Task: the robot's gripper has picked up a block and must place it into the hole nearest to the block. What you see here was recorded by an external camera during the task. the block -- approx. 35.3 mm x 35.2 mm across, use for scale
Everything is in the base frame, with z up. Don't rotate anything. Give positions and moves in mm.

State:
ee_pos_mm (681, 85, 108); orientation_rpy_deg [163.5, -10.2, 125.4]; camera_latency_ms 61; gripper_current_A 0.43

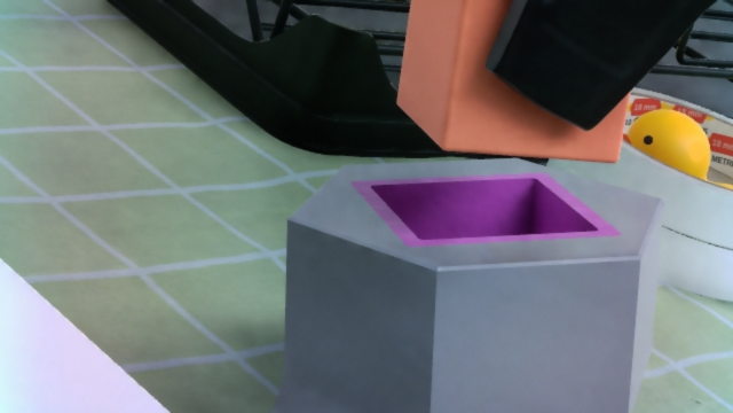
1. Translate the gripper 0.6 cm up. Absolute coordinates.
(681, 85, 114)
